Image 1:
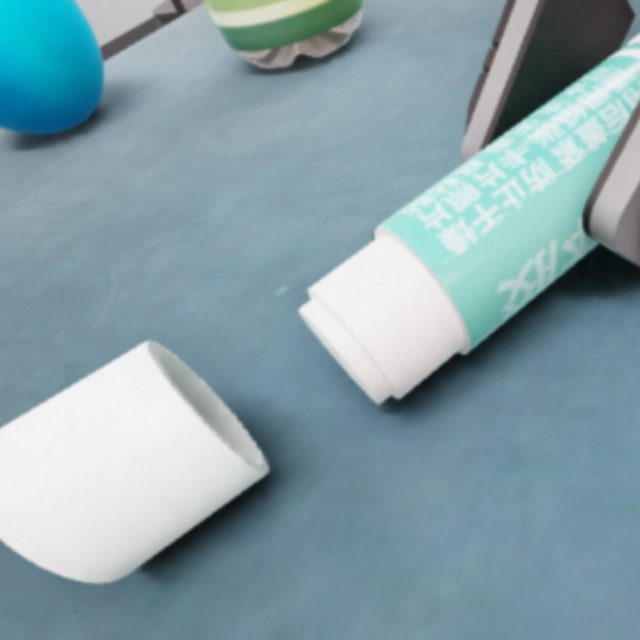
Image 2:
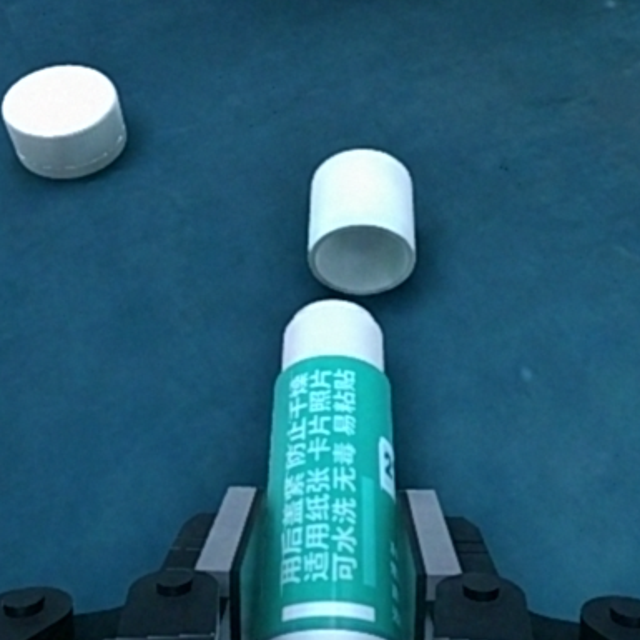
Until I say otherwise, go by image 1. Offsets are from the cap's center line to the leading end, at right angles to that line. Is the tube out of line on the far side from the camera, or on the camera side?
On the camera side, 4.6 mm.
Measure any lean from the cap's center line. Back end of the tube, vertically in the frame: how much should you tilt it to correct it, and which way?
4°, down
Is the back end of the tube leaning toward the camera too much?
Yes
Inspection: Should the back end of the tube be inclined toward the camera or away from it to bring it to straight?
The back end should be inclined 2° away from the camera.
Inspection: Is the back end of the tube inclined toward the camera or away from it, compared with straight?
The back end is inclined 2° toward the camera.
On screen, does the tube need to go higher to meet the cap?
Yes
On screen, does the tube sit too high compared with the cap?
No
